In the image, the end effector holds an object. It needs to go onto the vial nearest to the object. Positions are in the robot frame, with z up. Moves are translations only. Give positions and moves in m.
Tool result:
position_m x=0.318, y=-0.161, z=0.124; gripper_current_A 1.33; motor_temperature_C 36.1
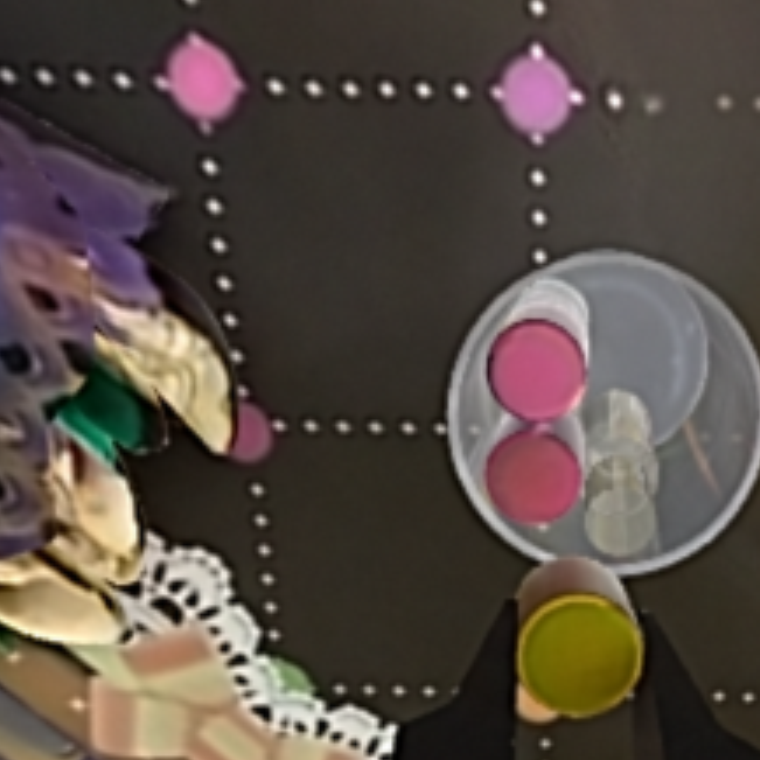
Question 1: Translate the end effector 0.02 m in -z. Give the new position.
x=0.318, y=-0.161, z=0.104
